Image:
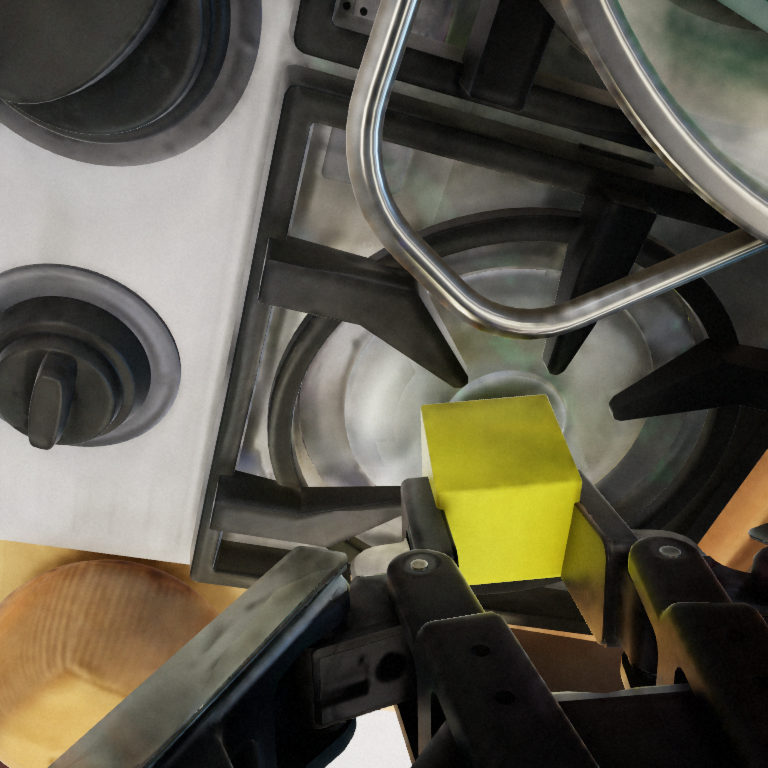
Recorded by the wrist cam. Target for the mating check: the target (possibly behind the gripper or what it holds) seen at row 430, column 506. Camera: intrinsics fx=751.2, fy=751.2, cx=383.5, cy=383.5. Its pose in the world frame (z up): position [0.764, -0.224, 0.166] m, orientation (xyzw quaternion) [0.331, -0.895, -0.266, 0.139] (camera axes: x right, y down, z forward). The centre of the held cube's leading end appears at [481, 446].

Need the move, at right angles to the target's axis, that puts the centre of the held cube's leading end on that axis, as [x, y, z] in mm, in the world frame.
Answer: [-5.2, -4.7, 0.0]
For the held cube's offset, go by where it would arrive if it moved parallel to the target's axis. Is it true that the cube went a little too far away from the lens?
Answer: No
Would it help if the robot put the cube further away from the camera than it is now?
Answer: Yes
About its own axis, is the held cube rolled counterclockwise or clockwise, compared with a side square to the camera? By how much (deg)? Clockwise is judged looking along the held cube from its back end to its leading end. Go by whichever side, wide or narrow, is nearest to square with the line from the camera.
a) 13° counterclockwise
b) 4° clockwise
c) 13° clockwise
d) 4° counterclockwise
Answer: c
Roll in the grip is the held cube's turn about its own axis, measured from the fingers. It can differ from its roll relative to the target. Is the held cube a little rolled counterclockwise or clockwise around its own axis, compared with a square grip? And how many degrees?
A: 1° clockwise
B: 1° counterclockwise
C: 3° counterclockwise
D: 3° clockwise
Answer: C
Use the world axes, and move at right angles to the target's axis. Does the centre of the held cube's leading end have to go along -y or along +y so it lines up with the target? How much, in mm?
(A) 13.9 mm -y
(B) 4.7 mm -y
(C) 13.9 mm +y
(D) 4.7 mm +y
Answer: B
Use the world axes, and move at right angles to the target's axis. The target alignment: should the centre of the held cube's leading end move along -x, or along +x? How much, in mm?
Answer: -x, 5.2 mm
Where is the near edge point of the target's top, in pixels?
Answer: [492, 384]
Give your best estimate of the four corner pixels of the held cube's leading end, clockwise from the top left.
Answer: [420, 403], [546, 392], [537, 484], [422, 495]
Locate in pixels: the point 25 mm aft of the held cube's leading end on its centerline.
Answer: [503, 523]
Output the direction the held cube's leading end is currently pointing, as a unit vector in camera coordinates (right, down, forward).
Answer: [-0.07, -0.59, 0.80]
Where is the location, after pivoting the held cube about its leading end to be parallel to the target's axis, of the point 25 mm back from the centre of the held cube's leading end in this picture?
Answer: [503, 521]
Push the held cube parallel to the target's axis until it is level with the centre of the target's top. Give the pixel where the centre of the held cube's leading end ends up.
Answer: [478, 432]
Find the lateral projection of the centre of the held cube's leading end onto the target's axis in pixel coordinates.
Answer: [510, 444]
